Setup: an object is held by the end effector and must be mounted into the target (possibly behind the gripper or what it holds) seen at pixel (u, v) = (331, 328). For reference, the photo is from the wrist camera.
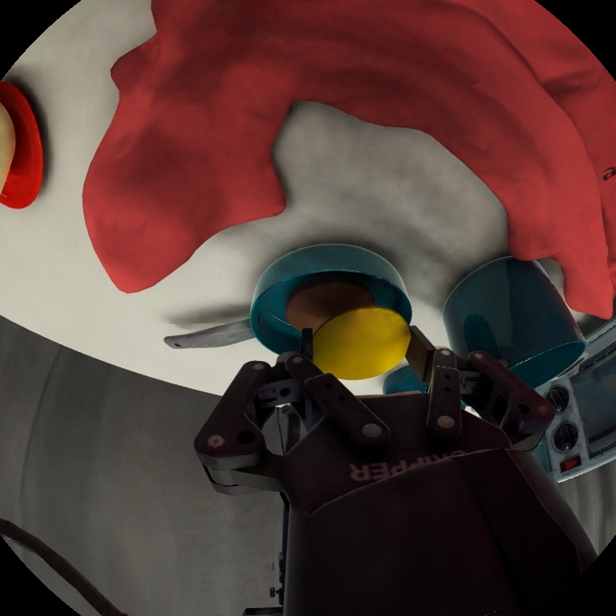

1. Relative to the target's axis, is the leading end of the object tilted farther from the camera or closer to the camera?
farther
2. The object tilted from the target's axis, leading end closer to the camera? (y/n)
no
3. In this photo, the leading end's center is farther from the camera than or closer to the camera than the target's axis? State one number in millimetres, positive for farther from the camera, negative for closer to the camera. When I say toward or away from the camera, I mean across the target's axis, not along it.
-4
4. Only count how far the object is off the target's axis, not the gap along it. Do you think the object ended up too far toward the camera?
Yes
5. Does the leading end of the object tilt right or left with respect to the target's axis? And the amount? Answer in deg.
left, 2 degrees
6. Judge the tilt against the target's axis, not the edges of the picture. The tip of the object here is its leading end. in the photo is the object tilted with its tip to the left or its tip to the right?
left
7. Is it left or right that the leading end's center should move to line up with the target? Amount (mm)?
left, 19 mm
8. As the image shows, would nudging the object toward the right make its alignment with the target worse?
Yes
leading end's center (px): (361, 346)
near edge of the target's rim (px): (321, 271)
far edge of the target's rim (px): (336, 362)
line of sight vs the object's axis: 47 degrees
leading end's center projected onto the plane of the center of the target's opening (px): (358, 322)
